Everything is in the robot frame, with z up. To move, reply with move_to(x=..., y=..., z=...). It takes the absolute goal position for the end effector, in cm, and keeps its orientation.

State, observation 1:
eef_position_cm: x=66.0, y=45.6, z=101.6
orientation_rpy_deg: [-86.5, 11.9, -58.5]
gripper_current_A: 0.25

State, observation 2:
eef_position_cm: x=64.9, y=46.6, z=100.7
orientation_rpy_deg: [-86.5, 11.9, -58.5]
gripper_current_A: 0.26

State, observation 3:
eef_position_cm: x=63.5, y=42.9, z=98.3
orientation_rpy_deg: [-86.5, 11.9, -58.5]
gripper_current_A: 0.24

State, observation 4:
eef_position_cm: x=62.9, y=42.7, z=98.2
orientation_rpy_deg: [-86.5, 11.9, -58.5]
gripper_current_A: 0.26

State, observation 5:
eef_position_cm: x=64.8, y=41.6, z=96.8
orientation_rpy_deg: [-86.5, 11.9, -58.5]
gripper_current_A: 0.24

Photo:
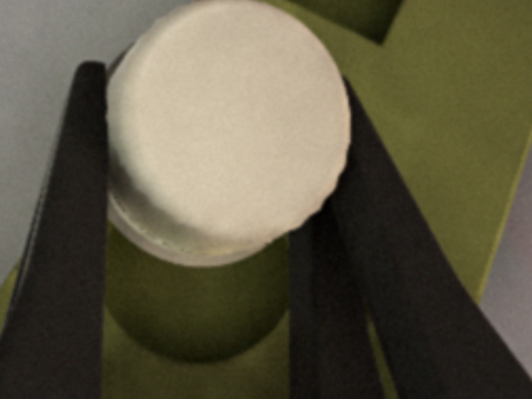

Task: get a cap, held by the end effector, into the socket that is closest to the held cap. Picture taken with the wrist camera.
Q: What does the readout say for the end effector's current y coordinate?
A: 41.6
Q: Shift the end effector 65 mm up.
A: move_to(x=64.8, y=41.6, z=103.3)
